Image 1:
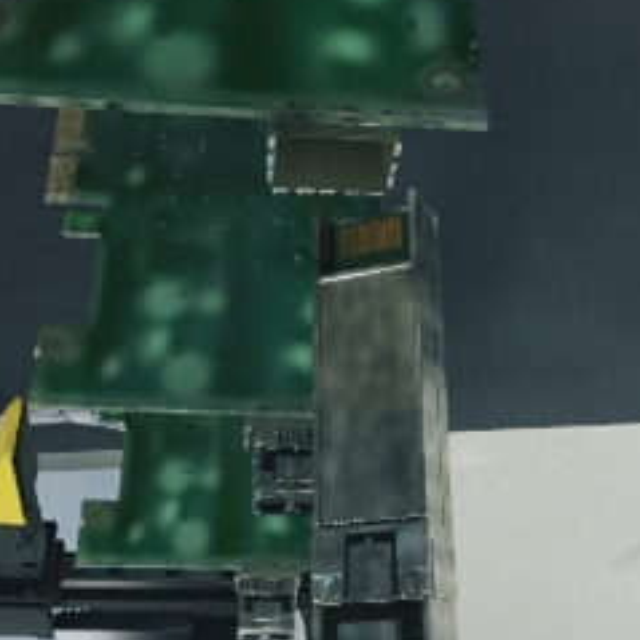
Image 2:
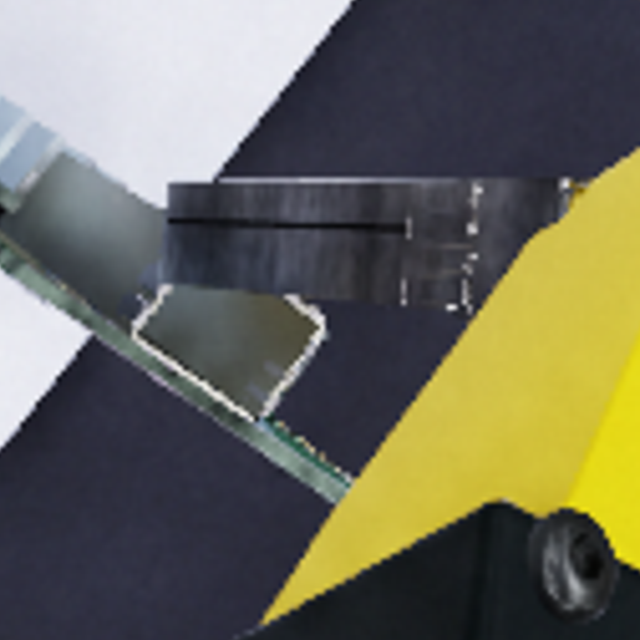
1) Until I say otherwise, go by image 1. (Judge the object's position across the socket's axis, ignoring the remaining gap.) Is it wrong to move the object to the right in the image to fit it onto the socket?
Yes
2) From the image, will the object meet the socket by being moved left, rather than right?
Yes
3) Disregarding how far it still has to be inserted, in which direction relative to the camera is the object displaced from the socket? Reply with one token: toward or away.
away
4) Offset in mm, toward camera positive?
-7 mm
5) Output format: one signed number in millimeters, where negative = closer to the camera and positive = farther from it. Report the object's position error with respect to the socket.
7
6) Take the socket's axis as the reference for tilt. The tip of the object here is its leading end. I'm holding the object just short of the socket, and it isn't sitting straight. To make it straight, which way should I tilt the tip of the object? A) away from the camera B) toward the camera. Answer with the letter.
A
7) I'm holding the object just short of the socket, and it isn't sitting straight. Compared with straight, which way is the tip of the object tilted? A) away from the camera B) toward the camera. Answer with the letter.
B
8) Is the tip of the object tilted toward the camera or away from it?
toward
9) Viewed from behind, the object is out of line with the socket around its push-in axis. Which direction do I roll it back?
Clockwise
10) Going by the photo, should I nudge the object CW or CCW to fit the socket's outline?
Nudge it 30° CW.
